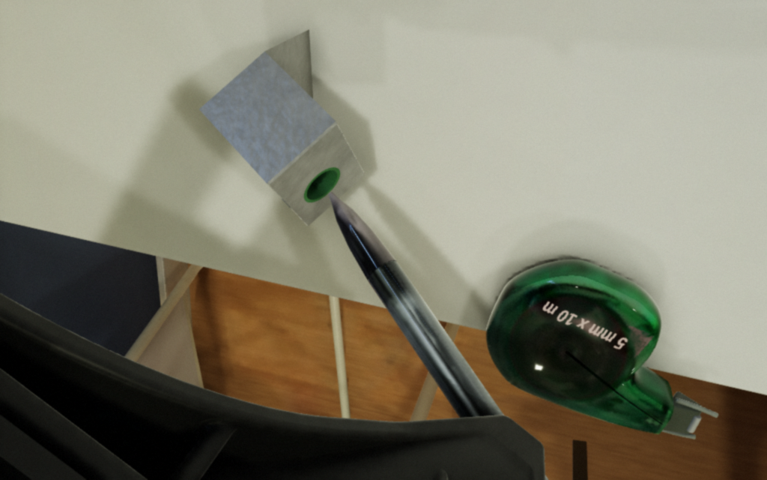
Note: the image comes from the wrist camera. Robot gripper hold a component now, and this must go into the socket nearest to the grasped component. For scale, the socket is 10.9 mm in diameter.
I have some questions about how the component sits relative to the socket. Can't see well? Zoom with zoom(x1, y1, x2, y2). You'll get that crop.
zoom(280, 110, 470, 300)
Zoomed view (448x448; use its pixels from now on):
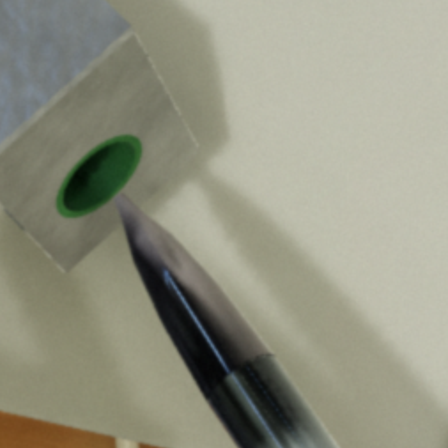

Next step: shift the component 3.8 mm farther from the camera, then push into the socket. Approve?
No. Tilt the component's rear end 8° right, pivoting on its leading end. Then make that move, and guide it straight in.
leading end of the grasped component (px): (118, 196)
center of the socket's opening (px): (99, 176)
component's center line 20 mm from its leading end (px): (211, 332)
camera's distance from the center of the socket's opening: 18.2 cm
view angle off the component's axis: 64°
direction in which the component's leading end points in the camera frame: [-0.54, -0.77, 0.34]

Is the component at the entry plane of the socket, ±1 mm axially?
no
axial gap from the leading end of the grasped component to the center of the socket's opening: 5.4 mm
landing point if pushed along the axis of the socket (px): (89, 166)
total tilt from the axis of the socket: 8°
